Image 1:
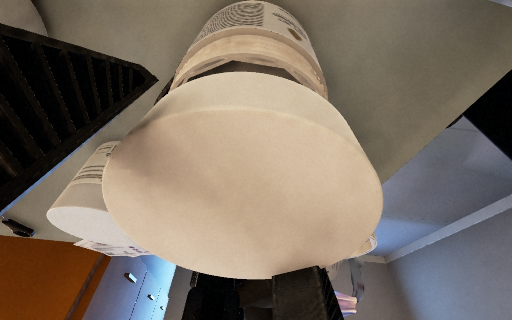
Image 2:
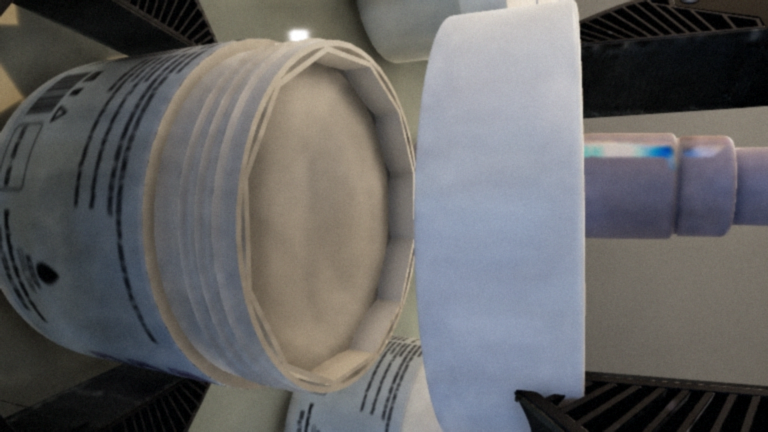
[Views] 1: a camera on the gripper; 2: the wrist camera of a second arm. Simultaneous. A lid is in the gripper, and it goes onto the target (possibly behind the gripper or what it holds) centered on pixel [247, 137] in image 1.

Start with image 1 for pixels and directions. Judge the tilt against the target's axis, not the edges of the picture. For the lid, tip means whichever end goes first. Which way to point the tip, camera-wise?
Toward the camera.
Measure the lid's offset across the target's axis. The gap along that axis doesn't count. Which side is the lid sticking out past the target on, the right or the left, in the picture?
right
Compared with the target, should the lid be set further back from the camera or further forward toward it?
Further back
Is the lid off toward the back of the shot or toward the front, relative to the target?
Toward the front
